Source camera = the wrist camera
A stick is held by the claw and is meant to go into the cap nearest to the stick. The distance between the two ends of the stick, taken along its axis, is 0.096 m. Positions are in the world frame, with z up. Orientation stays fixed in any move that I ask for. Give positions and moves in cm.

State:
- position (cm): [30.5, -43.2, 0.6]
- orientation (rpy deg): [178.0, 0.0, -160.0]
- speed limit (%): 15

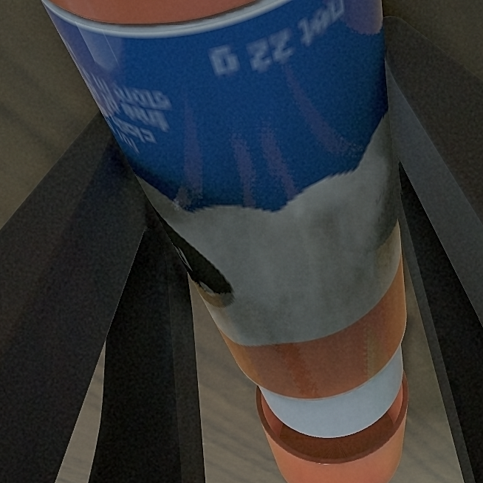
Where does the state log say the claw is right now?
[30.5, -43.2, 0.6]
